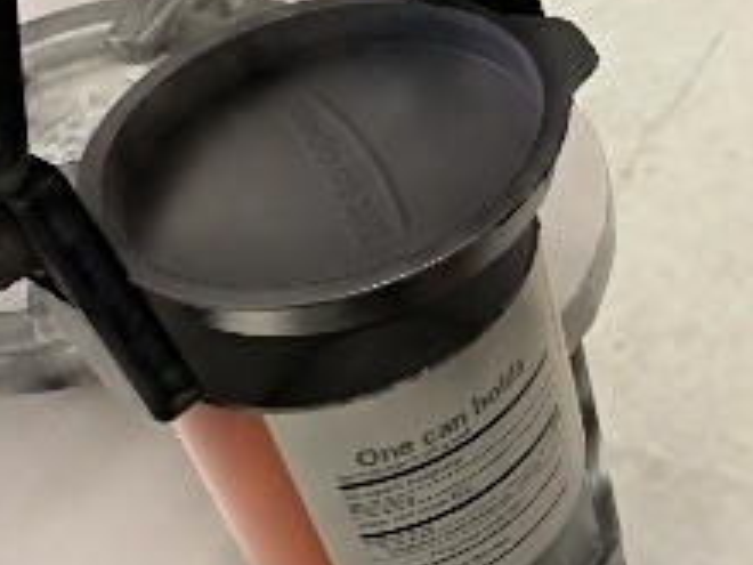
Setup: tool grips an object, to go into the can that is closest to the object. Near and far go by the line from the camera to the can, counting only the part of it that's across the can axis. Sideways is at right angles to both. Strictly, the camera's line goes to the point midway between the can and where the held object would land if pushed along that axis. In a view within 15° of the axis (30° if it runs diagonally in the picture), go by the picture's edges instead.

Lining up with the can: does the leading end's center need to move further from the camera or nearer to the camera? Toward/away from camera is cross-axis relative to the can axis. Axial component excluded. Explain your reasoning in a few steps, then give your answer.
Leading end at [340, 173], can at [332, 253]
Gap along the axis ≈ 21.3 mm
Pushed straight in, it lands at [378, 282]
Its miss has a component of 42.6 px nearer to the camera
Scale that way ≈ 4.36 px/mm
Offset = 42.6 / 4.36 = 9.8 mm
Final answer: Further
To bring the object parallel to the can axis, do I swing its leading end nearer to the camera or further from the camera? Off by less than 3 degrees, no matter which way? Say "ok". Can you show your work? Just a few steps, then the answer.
Leading end at [340, 173]
10 mm back along its center line: [320, 115]
If it were straight, that would be at [319, 115]
The difference has a component of 0.5 px nearer to the camera
At about 4.37 px/mm, that's 0.5 / 4.37 = 0.1 mm
Its tail end leans asin(0.1 / 10) = 1° that way, so its leading end points further from the camera
Final answer: ok
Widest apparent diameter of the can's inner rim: 414 px
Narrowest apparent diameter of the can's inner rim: 262 px
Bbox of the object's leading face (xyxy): [120, 43, 556, 335]
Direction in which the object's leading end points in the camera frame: [0.10, 0.70, 0.71]
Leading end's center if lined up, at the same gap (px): [292, 144]
